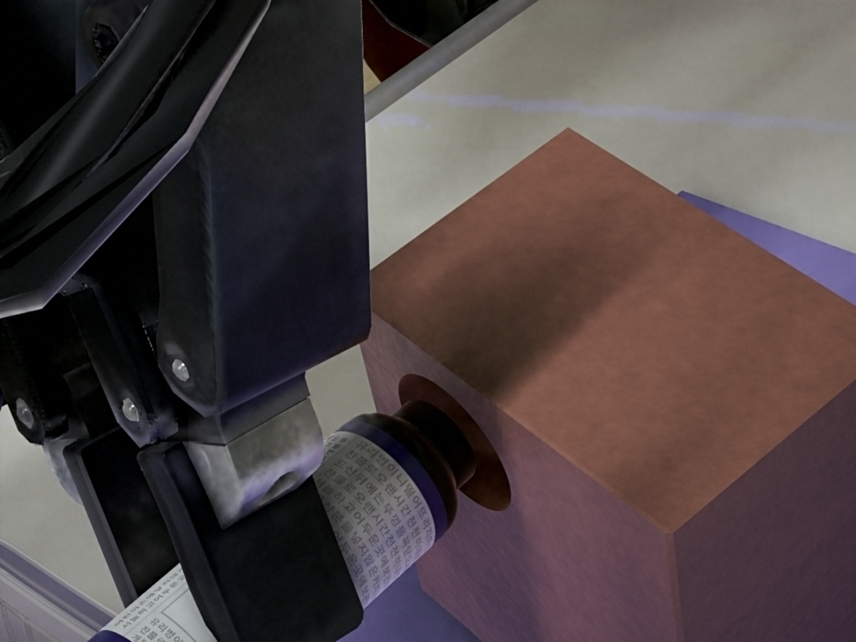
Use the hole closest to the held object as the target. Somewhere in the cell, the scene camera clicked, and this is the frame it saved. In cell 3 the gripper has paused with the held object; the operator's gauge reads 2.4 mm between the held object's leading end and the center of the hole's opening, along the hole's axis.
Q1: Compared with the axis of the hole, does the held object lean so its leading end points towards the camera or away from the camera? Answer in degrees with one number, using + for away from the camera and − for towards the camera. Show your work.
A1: Leading end at [438, 439]
20 mm back along its center line: [354, 514]
If it were straight, that would be at [344, 512]
The difference has a component of 4.8 px towards the camera
At about 1.84 px/mm, that's 4.8 / 1.84 = 2.6 mm
Its tail end leans asin(2.6 / 20) = 7° that way, so its leading end points away from the camera
So: +7
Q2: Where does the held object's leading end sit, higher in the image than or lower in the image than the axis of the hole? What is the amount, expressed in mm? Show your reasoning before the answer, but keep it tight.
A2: Leading end at [438, 439], hole at [453, 443]
Gap along the axis ≈ 2.4 mm
Pushed straight in, it lands at [449, 431]
Its miss has a component of 11.8 px up in the image
Scale that way ≈ 6.16 px/mm
Offset = 11.8 / 6.16 = 1.9 mm
So: 1.9 mm higher
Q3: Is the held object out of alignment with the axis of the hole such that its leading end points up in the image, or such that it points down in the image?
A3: Up
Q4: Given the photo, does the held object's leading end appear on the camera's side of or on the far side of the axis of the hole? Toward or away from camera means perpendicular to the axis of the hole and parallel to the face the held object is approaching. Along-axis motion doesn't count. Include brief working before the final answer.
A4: Leading end at [438, 439], hole at [453, 443]
Gap along the axis ≈ 2.4 mm
Pushed straight in, it lands at [449, 431]
Its miss has a component of 3.6 px towards the camera
Scale that way ≈ 2.13 px/mm
Offset = 3.6 / 2.13 = 1.7 mm
So: Camera's side
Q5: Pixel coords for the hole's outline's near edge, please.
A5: [477, 424]
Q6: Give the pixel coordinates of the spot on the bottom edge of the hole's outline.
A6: [505, 509]
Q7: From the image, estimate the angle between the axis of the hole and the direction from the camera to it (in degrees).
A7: 70
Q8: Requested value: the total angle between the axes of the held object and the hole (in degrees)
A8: 8
